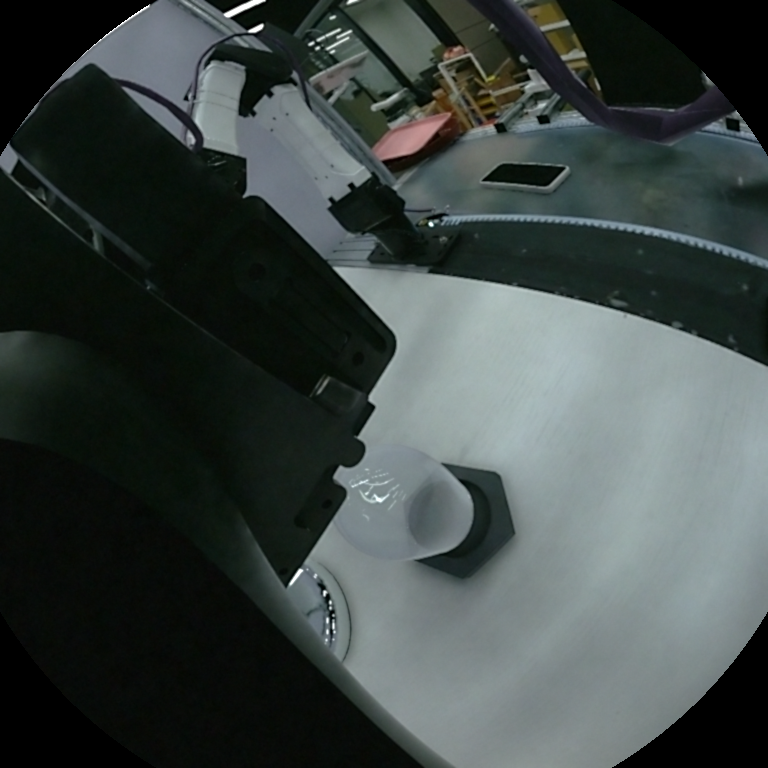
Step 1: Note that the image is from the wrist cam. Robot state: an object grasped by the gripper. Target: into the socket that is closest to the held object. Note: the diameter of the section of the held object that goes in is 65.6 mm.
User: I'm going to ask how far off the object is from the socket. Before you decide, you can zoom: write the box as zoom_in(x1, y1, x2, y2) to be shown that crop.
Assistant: zoom_in(320, 410, 530, 620)
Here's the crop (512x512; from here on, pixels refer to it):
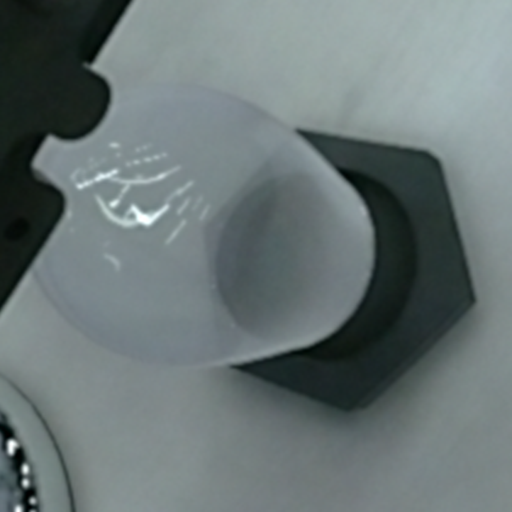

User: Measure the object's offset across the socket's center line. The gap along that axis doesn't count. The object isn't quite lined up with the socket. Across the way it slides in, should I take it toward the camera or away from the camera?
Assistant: toward

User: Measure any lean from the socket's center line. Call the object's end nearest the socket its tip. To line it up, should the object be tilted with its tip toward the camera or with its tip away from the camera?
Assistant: Tilt it 3° with its tip away from the camera.
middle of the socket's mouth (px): [321, 263]
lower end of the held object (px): [288, 256]
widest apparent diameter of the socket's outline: 199 px
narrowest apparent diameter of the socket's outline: 177 px
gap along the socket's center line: 6.8 mm
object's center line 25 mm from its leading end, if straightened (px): [250, 246]
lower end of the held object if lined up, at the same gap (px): [312, 261]
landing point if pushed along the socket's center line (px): [297, 258]
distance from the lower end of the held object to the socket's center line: 9.1 mm
